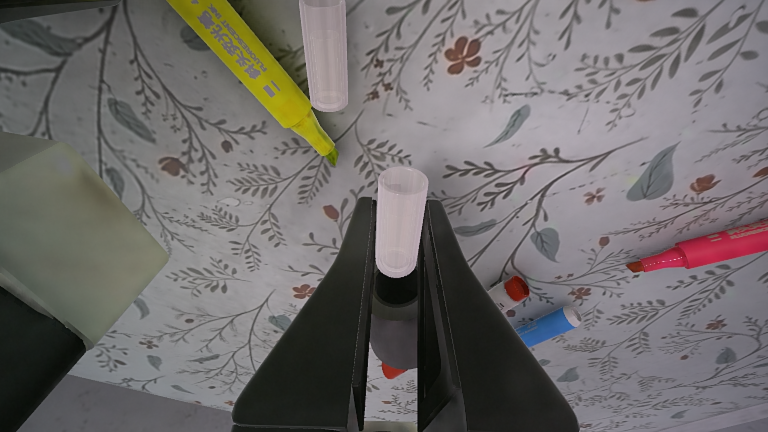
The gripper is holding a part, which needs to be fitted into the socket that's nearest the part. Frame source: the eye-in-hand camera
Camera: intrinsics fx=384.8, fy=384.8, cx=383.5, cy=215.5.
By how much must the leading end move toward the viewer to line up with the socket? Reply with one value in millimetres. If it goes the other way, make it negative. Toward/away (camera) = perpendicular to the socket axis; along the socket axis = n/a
0.2
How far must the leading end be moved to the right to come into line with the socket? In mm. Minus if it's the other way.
-0.2
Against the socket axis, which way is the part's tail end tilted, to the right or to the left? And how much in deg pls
right, 9°
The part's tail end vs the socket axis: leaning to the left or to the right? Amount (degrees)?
right, 9°
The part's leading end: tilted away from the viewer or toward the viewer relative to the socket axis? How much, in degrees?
toward, 4°
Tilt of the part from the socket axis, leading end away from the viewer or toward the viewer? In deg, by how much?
toward, 4°
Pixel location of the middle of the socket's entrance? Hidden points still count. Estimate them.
[398, 283]
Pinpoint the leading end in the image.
[395, 262]
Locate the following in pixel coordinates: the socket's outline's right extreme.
[422, 279]
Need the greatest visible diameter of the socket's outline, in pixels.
48 px
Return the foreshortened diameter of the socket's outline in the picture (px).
40 px
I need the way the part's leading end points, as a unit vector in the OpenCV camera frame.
[-0.04, 0.76, 0.65]
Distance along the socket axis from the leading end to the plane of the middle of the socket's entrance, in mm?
12.5 mm
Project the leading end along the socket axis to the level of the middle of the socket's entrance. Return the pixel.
[398, 282]
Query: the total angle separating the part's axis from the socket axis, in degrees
10°
